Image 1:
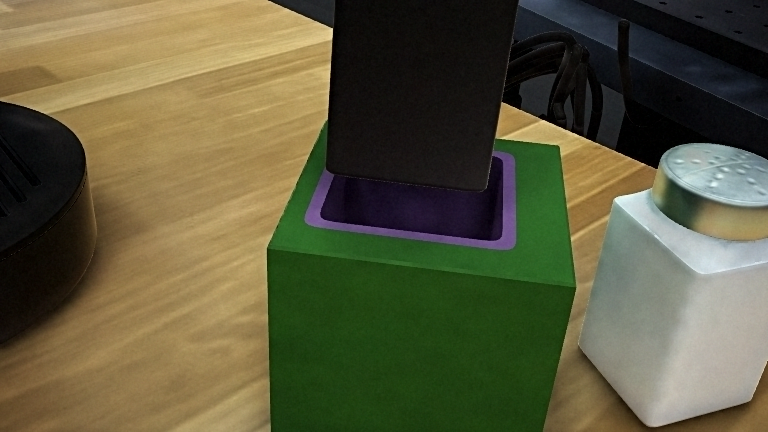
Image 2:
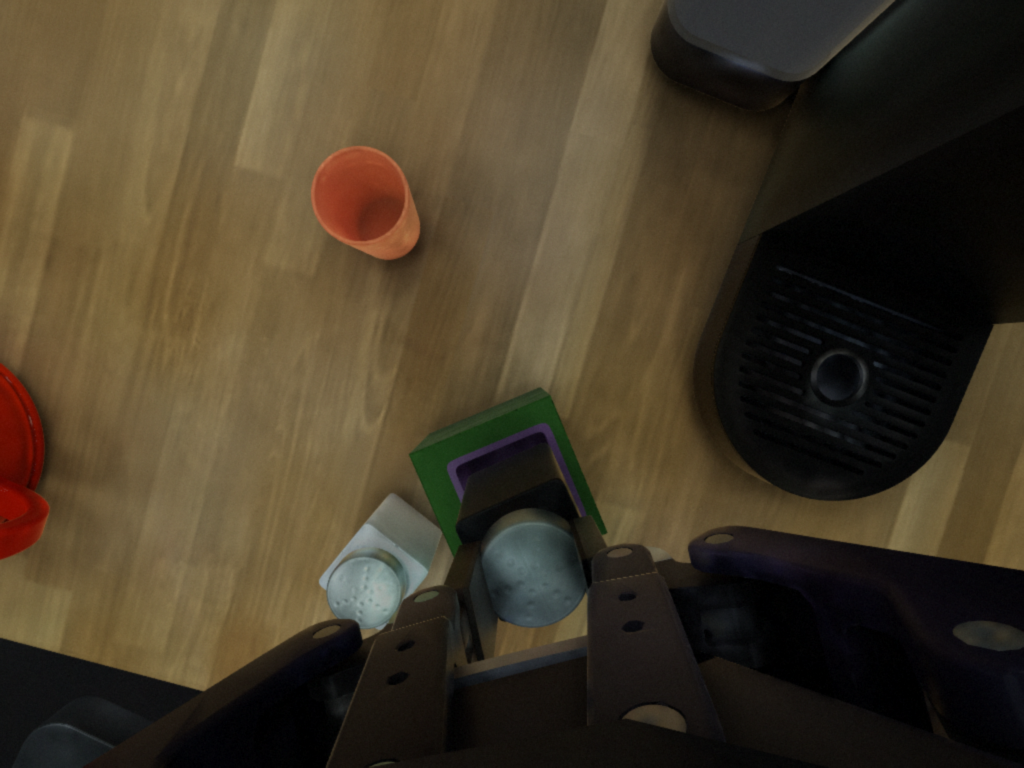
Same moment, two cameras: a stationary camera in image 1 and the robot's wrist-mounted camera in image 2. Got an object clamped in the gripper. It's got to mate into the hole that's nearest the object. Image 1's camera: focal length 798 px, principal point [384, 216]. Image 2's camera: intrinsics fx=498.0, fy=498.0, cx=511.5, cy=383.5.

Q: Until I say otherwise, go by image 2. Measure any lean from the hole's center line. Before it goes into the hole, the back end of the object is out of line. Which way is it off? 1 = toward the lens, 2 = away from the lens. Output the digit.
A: 2
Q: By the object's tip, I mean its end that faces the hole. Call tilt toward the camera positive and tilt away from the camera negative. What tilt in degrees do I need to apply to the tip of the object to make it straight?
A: -3°
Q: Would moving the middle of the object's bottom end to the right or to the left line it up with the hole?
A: Left
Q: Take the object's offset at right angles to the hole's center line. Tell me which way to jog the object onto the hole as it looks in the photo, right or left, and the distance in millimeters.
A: Left, 2.7 millimeters
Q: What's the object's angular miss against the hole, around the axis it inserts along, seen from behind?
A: 2 degrees counterclockwise
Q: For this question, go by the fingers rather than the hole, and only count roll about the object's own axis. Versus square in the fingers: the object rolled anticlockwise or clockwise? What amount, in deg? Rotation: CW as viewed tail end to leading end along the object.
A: Anticlockwise, 11°
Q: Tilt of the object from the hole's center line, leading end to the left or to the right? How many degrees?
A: Right, 1°
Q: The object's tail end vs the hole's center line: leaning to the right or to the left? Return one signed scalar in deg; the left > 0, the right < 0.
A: 1
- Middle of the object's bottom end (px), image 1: [409, 153]
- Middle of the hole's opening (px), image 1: [417, 185]
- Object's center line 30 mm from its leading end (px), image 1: [424, 27]
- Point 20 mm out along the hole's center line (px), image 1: [425, 108]
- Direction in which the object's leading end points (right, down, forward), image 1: [-0.09, 0.86, 0.49]
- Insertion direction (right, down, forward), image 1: [-0.06, 0.84, 0.53]
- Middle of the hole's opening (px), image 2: [517, 492]
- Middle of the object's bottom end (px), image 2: [524, 497]
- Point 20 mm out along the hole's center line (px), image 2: [518, 506]
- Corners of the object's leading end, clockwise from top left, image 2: [465, 476], [547, 439], [582, 517], [502, 553]
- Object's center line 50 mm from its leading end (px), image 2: [530, 551]
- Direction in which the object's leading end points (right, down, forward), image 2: [-0.01, -0.10, 0.99]
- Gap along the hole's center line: 7.9 mm
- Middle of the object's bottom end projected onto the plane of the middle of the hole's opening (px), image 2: [523, 491]
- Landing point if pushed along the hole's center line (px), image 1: [407, 183]
